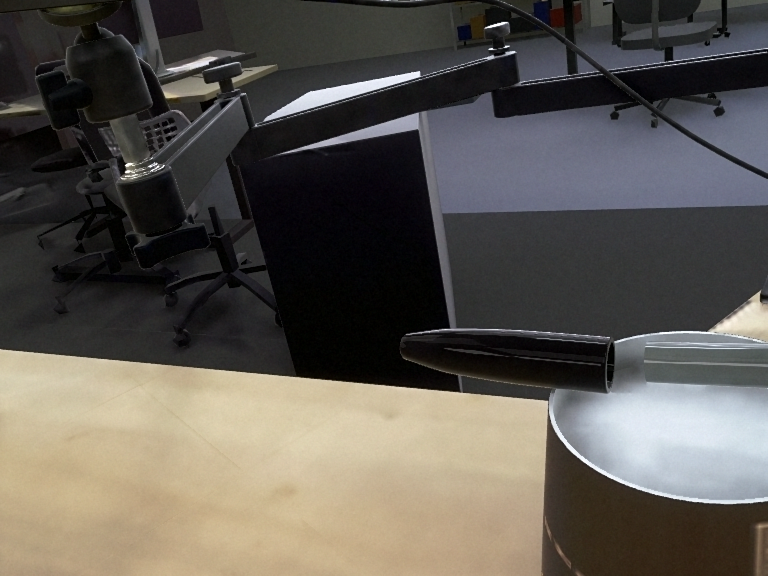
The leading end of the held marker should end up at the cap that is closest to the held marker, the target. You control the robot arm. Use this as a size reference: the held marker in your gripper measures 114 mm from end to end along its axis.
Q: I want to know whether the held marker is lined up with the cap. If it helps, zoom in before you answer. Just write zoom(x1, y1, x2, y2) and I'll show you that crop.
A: zoom(538, 250, 768, 480)
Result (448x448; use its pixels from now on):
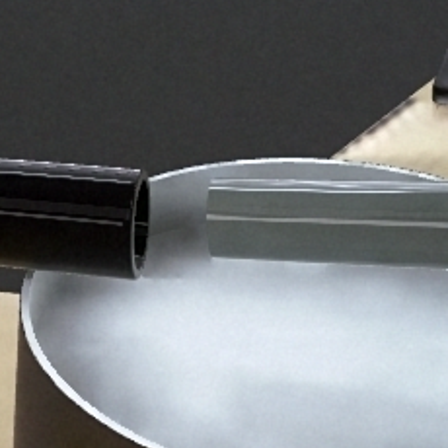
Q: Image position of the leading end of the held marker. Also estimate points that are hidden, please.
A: [213, 217]
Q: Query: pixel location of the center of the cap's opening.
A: [141, 224]
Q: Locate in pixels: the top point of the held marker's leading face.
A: [213, 177]
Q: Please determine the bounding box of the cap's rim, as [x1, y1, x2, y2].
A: [133, 179, 148, 269]
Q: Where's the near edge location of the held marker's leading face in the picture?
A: [206, 217]
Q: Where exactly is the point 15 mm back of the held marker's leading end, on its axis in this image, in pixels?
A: [363, 222]
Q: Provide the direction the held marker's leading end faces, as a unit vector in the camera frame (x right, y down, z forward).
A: [-0.87, 0.02, 0.50]
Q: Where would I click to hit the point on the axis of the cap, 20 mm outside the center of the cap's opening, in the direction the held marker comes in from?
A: [334, 242]
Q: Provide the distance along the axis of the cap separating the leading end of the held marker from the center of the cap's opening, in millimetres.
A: 8 mm
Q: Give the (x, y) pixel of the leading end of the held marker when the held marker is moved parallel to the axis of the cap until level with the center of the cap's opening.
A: [141, 211]
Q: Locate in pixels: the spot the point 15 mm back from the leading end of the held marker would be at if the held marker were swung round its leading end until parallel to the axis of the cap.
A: [363, 231]
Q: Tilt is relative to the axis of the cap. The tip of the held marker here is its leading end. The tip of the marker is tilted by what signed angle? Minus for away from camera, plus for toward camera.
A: -3°
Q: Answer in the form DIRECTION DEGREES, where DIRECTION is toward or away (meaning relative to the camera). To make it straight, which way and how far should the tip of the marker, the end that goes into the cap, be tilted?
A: toward 3
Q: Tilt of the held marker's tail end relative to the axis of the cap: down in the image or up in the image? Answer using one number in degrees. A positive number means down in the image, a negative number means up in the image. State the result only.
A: -3
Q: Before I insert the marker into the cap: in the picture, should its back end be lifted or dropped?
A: Dropped
